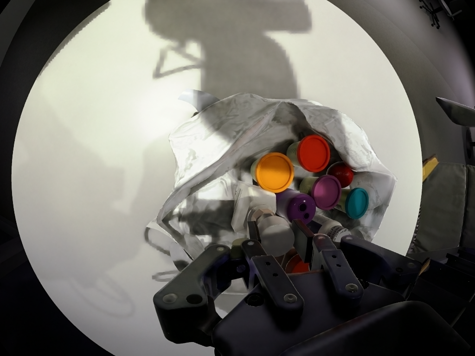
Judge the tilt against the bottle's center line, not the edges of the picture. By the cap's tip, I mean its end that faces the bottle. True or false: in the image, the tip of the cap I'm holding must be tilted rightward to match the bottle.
False
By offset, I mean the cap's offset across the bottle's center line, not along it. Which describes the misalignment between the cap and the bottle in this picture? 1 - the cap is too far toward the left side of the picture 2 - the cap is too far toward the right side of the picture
1
